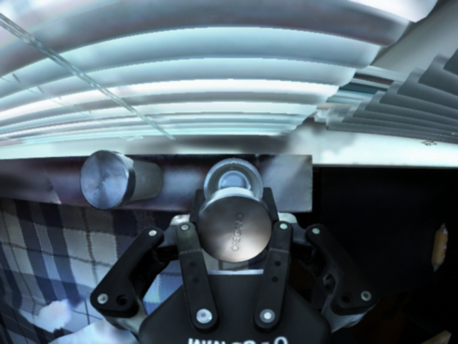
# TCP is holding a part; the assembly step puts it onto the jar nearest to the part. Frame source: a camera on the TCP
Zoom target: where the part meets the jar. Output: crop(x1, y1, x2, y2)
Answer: crop(90, 90, 290, 290)
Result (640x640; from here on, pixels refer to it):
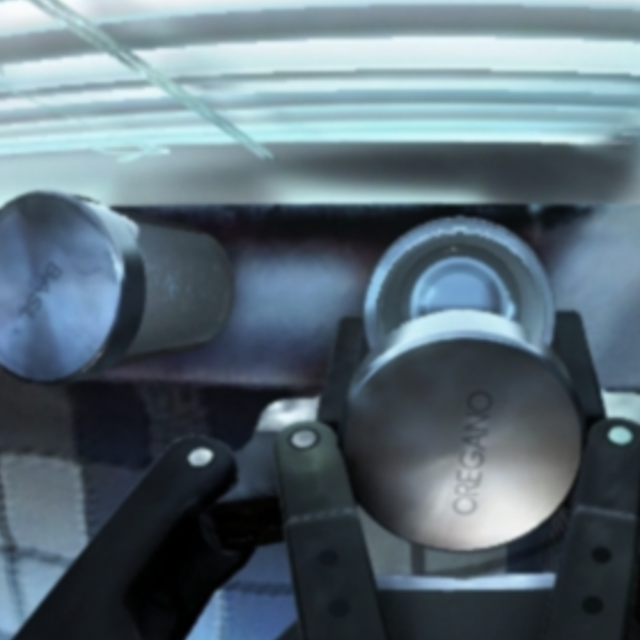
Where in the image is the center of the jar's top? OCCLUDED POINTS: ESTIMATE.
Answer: (459, 317)
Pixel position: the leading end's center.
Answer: (461, 420)
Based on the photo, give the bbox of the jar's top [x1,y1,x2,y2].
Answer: [364, 221, 555, 411]
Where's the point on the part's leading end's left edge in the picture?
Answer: (346, 419)
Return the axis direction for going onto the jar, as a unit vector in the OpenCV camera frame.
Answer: [0.02, 0.03, 1.00]
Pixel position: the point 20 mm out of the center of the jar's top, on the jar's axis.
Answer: (459, 322)
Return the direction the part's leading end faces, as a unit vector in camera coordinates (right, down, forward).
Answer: [0.00, -0.21, 0.98]
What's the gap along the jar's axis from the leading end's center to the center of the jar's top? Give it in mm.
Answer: Can't tell exactly when looking along the axis: about 4 to 19 mm. A side view would help.
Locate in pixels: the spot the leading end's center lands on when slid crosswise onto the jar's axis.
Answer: (459, 319)
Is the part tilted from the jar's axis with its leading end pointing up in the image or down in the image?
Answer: Up
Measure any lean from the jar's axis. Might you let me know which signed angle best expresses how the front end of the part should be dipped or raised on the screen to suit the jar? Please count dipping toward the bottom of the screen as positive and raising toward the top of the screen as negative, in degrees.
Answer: +14°
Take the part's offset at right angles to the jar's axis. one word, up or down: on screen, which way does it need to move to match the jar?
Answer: up
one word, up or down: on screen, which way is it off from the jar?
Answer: down
